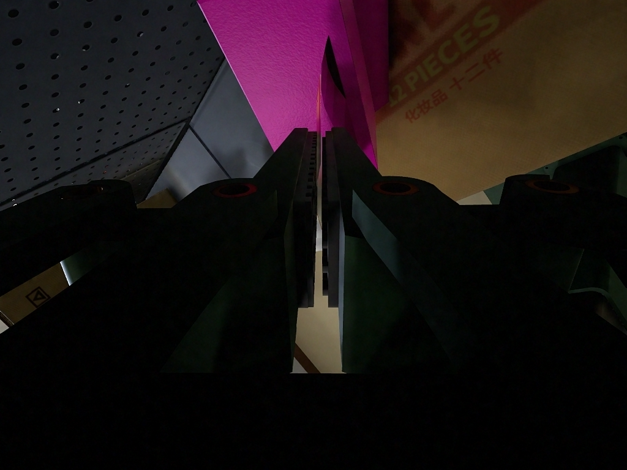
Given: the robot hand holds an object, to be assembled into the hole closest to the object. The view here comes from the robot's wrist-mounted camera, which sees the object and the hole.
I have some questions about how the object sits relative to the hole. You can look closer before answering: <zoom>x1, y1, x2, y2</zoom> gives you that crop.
<zoom>180, 0, 470, 290</zoom>
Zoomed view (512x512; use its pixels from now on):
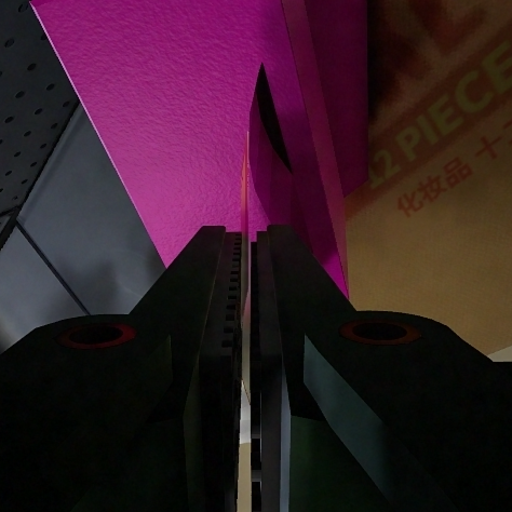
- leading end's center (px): [264, 235]
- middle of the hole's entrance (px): [274, 185]
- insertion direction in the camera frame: [0.07, -0.81, 0.58]
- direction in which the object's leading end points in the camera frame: [0.01, -0.77, 0.63]
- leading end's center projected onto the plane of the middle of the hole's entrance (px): [265, 219]
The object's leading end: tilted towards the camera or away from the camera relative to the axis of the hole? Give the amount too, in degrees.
away, 3.7°
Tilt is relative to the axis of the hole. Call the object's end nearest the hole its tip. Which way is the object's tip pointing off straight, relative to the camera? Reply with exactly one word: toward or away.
away
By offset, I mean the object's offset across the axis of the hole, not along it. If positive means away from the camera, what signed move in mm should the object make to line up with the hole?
-10 mm
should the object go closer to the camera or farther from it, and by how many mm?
closer to the camera, 10 mm
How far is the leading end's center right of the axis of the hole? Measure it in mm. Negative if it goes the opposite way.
-2
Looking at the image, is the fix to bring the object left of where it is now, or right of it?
The fix is to bring it right.
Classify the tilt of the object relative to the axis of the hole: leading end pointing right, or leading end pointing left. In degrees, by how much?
left, 3.1°
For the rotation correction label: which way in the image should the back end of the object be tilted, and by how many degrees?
Left, 3.1°
